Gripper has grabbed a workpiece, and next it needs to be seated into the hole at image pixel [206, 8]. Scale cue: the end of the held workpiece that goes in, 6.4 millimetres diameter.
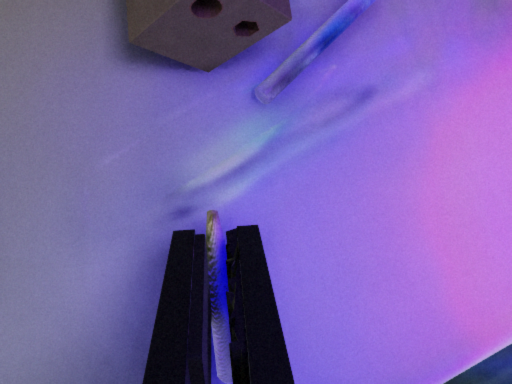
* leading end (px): (212, 210)
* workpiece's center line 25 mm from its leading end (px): (219, 282)
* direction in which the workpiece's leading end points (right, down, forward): [-0.06, -0.94, -0.35]
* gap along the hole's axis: 64.5 mm
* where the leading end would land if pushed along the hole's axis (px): (192, 18)
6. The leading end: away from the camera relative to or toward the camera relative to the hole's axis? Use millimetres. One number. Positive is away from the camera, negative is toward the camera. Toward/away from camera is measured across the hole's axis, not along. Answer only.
4.9
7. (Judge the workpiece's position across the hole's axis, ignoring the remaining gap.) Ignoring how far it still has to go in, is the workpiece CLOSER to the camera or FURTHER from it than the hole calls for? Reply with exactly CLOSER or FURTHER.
FURTHER
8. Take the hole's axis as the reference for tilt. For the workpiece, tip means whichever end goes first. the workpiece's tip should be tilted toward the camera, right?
no
